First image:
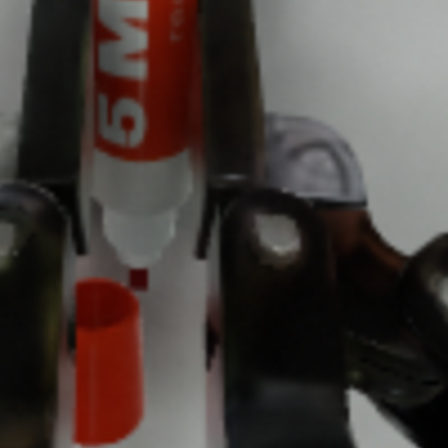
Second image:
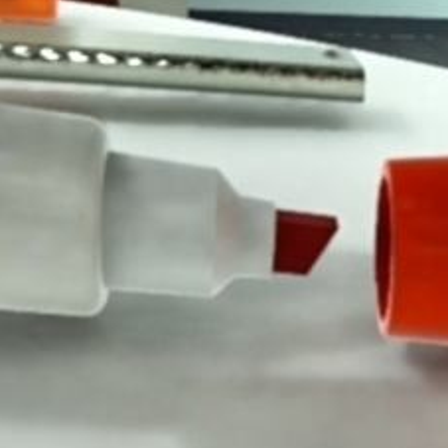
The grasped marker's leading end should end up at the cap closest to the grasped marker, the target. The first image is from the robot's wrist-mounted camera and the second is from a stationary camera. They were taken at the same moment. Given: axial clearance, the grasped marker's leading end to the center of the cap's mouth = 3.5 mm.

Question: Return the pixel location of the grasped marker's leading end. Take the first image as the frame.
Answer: (138, 283)
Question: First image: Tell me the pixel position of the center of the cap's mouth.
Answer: (95, 304)
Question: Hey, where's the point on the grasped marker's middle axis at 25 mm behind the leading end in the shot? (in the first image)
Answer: (140, 163)
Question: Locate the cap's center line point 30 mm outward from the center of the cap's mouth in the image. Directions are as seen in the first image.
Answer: (97, 149)
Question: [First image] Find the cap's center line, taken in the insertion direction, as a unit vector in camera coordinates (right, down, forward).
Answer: [-0.04, 0.89, 0.46]
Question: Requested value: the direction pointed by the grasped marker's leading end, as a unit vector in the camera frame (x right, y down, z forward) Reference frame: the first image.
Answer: [-0.03, 0.84, 0.54]
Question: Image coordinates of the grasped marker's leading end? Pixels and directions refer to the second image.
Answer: (336, 238)
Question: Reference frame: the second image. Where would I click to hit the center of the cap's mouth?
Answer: (383, 249)
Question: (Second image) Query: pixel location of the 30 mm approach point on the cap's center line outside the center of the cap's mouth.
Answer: (5, 237)
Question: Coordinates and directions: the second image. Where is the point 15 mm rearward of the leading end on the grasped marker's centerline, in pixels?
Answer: (164, 217)
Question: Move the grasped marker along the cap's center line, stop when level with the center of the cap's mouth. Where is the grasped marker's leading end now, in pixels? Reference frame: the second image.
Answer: (374, 239)
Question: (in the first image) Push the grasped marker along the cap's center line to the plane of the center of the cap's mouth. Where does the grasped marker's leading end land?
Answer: (137, 299)
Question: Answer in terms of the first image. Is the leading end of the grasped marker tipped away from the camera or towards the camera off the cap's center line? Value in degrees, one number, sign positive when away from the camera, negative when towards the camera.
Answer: 5.3
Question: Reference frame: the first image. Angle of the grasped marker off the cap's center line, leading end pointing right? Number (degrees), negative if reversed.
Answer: 1.0
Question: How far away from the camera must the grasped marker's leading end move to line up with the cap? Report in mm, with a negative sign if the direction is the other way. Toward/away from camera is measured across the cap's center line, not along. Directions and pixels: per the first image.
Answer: -1.5
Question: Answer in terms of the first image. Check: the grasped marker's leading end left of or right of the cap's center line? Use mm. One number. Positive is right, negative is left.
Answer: 7.1
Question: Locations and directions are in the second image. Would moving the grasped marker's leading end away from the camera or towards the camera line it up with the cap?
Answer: towards
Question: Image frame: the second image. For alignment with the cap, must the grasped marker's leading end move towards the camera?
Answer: yes
